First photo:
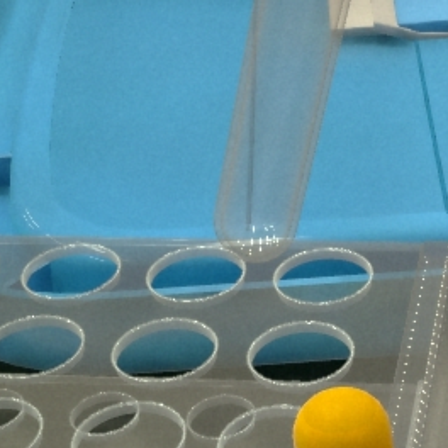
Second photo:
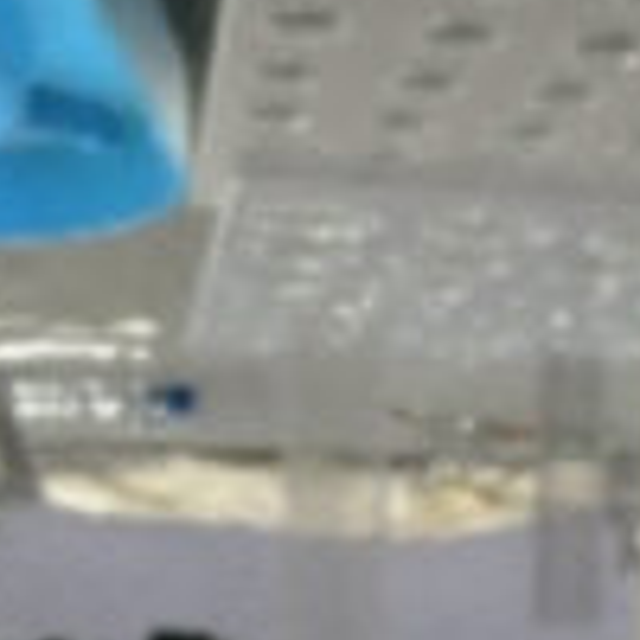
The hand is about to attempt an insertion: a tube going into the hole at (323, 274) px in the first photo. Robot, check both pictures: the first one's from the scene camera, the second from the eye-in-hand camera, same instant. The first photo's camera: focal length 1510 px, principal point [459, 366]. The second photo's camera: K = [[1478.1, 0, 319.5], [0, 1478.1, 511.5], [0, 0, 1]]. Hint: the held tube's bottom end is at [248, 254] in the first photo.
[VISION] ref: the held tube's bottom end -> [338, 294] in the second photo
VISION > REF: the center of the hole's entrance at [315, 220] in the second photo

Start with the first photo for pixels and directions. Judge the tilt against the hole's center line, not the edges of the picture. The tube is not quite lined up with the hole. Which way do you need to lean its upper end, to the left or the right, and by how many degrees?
To the left, 17°

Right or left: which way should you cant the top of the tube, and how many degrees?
Left, 17 degrees

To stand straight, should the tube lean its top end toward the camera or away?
away

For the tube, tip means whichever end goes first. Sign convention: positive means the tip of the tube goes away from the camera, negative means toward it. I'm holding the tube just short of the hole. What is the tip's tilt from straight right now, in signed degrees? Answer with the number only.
3

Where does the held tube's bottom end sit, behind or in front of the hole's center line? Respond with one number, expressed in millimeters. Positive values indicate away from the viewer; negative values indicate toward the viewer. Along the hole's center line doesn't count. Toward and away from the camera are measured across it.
-1.5

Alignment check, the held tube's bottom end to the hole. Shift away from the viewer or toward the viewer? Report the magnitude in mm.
Away, 1.5 mm
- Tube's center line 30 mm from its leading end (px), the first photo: [288, 67]
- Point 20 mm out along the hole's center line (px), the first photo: [309, 153]
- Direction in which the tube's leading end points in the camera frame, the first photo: [-0.25, 0.77, 0.59]
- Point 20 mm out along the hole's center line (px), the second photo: [308, 410]
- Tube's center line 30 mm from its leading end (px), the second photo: [333, 551]
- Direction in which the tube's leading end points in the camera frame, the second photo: [0.02, -0.95, 0.32]
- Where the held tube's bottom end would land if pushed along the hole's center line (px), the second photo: [340, 241]
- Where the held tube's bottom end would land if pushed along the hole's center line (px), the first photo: [253, 289]
